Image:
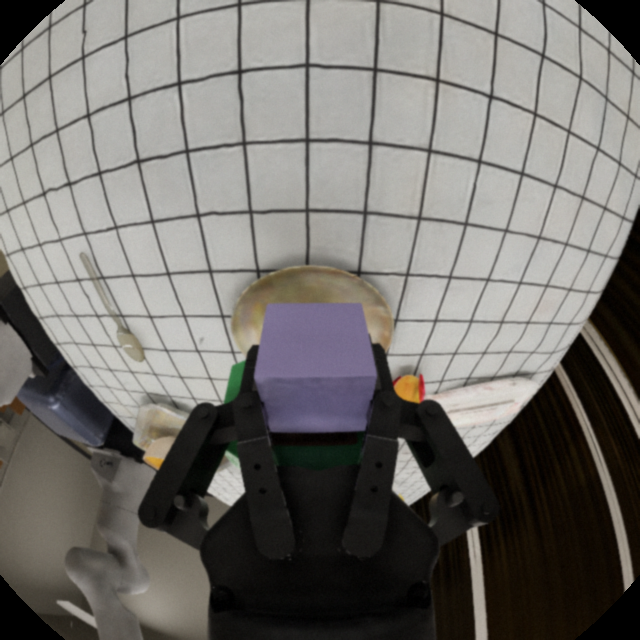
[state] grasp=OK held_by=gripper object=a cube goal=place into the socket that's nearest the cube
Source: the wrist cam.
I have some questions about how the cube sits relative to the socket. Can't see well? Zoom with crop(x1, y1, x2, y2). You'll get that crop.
crop(240, 250, 470, 480)
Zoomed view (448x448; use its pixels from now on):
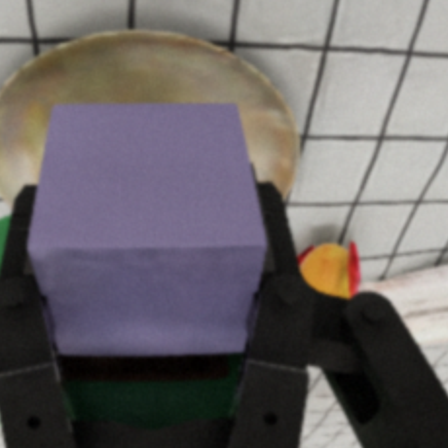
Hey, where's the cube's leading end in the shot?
[150, 286]
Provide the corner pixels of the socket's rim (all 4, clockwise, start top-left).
[44, 231], [206, 230], [220, 371], [26, 371]
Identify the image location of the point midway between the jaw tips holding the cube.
[148, 198]
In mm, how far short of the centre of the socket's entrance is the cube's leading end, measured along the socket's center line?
2.6 mm
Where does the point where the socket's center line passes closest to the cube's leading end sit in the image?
[123, 292]
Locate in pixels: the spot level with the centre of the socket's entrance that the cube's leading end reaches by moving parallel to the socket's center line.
[150, 291]
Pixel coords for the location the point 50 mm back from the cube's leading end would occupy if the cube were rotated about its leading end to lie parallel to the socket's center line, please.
[150, 167]
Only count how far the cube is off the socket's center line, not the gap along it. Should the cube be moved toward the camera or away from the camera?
toward the camera
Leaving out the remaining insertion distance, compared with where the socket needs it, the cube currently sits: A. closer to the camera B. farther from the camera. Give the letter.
B
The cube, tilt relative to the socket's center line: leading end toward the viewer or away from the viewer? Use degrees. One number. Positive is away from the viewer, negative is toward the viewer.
-2
